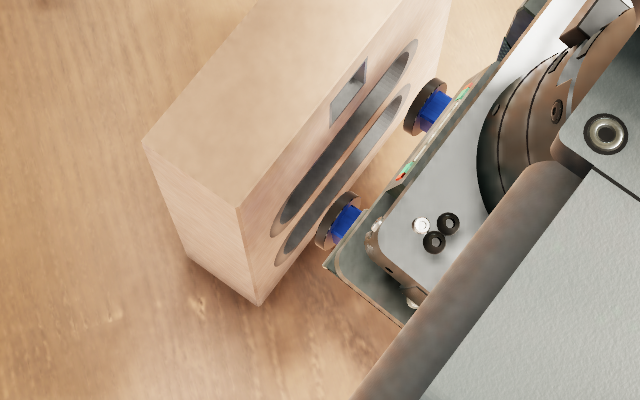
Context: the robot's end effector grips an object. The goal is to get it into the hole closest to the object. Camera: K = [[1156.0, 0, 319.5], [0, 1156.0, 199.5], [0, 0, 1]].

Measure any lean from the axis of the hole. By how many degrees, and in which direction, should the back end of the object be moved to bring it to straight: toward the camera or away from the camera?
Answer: 5.3°, away from the camera
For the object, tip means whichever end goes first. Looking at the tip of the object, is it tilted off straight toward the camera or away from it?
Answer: Away
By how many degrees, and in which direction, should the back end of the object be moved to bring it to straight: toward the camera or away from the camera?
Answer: 5.3°, away from the camera
